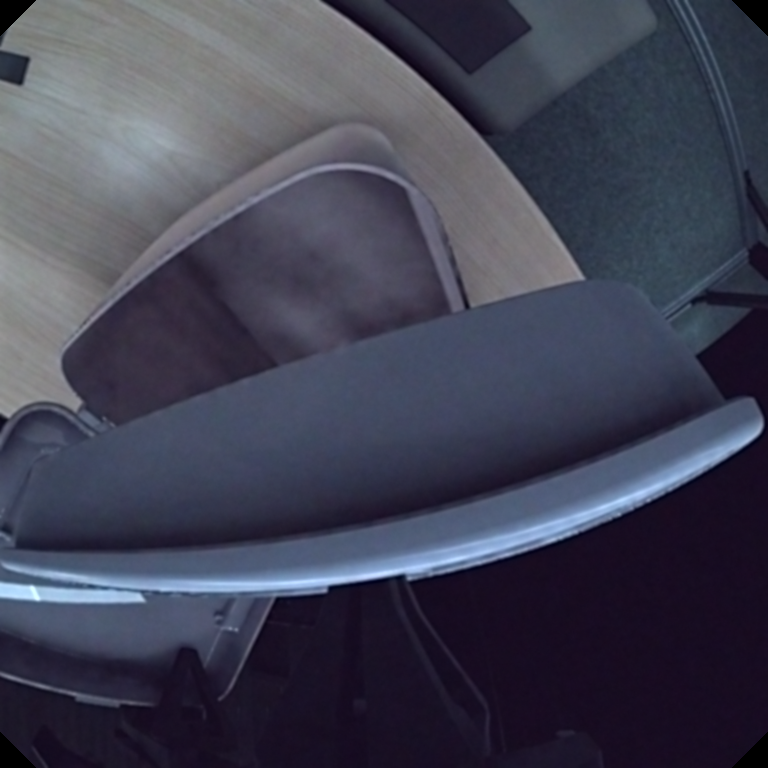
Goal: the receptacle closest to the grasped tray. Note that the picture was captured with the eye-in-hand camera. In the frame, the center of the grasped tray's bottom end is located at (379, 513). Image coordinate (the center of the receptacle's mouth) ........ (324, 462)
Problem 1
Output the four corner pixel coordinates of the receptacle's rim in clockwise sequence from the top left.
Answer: (46, 367), (400, 133), (516, 503), (309, 543)

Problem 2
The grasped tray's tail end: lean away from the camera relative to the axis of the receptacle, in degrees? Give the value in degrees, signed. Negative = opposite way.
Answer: +9

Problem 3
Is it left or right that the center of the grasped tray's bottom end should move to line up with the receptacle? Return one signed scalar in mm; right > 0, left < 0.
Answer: -23.2

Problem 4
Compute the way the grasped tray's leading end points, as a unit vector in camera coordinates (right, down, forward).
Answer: [-0.17, -0.83, 0.53]

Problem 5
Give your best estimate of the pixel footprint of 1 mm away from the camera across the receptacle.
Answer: 1.1

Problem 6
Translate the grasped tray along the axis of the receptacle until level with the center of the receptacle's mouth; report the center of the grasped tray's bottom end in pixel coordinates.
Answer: (376, 454)

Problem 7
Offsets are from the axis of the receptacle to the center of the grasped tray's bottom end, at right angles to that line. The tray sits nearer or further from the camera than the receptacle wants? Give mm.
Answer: Nearer, 7.8 mm.

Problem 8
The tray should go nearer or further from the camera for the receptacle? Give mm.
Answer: Further, 7.8 mm.

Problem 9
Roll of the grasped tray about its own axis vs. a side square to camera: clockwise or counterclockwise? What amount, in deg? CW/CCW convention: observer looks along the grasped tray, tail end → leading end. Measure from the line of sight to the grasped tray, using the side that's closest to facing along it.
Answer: 14° counterclockwise

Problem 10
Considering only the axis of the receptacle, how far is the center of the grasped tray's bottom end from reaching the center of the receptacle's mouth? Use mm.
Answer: 27.5 mm

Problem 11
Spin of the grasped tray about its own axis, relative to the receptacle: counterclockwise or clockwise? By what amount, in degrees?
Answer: 6° clockwise

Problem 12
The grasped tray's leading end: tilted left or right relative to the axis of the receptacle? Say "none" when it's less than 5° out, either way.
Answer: left

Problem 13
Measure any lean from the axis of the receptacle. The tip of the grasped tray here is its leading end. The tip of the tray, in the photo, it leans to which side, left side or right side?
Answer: left
